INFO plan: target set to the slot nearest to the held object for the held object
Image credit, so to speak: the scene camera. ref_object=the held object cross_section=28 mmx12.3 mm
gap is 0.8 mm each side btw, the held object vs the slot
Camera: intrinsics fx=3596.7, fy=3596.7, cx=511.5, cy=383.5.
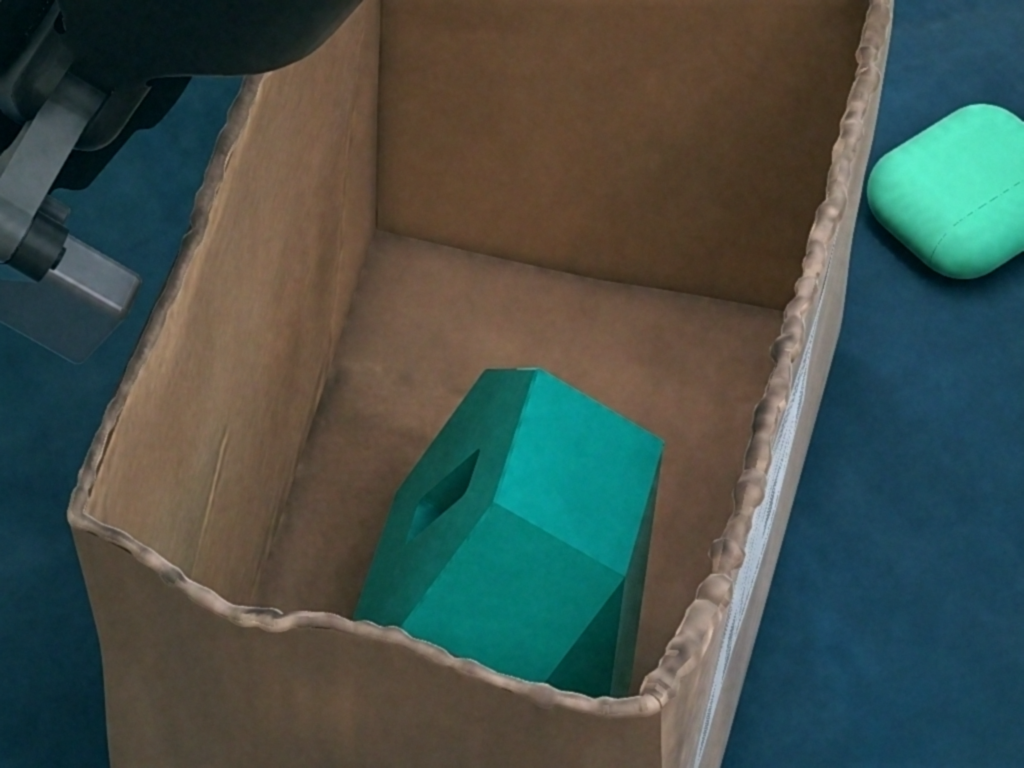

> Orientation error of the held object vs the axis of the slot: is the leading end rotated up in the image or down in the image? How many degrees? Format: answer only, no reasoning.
0°

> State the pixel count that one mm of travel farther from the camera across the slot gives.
1.2

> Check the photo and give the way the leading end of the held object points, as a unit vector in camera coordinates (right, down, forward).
[0.83, 0.49, 0.26]

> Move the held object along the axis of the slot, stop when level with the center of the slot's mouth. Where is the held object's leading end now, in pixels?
(441, 509)

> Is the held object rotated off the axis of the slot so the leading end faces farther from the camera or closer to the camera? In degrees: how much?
Closer, 1°

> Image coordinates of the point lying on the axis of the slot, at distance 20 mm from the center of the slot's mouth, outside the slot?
(368, 454)

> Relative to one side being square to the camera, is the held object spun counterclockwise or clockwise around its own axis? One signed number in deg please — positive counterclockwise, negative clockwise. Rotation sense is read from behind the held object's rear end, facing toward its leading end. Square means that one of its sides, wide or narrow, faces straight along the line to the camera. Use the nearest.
33

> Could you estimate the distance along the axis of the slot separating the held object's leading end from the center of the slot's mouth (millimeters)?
86.4 mm

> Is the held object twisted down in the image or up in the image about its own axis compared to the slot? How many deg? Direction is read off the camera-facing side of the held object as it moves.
Down, 3°

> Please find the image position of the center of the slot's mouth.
(442, 496)

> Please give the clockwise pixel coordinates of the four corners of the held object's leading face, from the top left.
(147, 276), (128, 318), (79, 369), (98, 328)

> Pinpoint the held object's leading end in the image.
(113, 323)

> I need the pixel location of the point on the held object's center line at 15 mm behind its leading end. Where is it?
(54, 289)

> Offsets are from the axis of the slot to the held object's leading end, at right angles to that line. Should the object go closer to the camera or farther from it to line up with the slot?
Farther

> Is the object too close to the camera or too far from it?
Too close
